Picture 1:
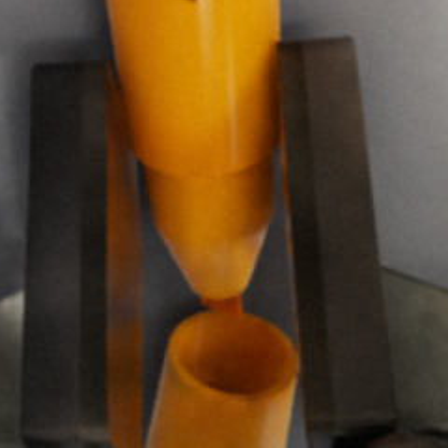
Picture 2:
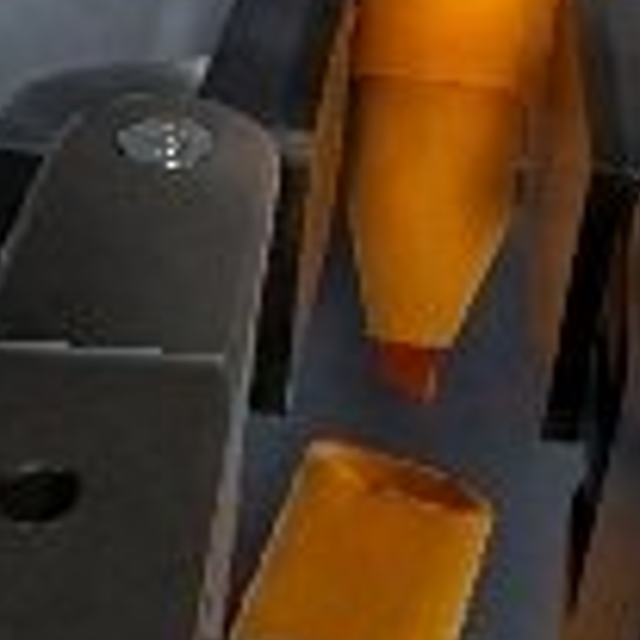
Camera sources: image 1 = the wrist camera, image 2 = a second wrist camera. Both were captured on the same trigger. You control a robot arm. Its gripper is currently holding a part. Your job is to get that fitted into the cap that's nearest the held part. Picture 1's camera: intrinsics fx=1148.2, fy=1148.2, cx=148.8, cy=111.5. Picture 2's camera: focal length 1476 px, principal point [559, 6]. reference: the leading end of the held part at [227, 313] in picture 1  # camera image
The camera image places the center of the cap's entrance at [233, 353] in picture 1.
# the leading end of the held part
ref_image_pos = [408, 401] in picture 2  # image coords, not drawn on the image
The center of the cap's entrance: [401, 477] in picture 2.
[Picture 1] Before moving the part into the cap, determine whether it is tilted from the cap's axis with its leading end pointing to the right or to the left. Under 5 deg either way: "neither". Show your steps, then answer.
Leading end at [227, 313]
30 mm back along its center line: [207, 101]
If it were straight, that would be at [265, 98]
The difference has a component of 56.5 px to the left
At about 9.52 px/mm, that's 56.5 / 9.52 = 5.9 mm
Its back end leans asin(5.9 / 30) = 11° that way, so its leading end points to the right
So: Right
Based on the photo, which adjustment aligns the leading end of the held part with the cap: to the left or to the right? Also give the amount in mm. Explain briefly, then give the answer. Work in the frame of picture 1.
Leading end at [227, 313], cap at [233, 353]
Gap along the axis ≈ 5.8 mm
Pushed straight in, it lands at [220, 348]
Its miss has a component of 13.2 px to the left
Scale that way ≈ 8.26 px/mm
Offset = 13.2 / 8.26 = 1.6 mm
So: Right, 1.6 mm
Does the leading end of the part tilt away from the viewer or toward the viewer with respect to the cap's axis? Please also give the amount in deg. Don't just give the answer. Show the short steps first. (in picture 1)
If it were straight, the part would be seen about 49° from end-on
It's seen about 47° from end-on
Its back end leans 49 - 47 = 2° toward the viewer, so its leading end points away from the viewer
So: Away, 2 deg
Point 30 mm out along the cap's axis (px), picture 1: [271, 149]
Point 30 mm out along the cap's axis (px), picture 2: [523, 129]
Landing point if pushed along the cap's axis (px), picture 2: [384, 470]
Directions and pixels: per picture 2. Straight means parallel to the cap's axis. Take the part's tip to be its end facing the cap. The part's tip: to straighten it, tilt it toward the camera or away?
Toward, by 2°.
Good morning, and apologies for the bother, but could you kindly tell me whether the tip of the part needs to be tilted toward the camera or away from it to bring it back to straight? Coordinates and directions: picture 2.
Toward
